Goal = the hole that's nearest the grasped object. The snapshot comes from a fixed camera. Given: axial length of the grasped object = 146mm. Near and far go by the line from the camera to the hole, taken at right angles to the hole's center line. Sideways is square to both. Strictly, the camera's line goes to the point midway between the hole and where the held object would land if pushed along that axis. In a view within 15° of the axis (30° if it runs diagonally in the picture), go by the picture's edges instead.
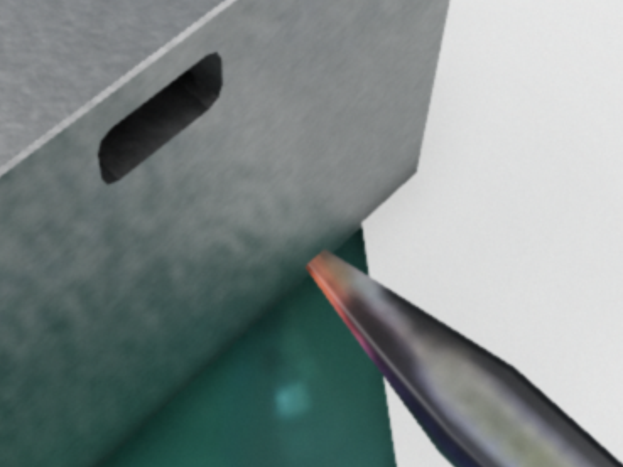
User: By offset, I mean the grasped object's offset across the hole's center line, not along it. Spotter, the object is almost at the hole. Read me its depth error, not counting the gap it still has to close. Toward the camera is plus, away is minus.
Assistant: +1.8 mm
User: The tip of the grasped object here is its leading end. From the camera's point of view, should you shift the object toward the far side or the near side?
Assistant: The far side
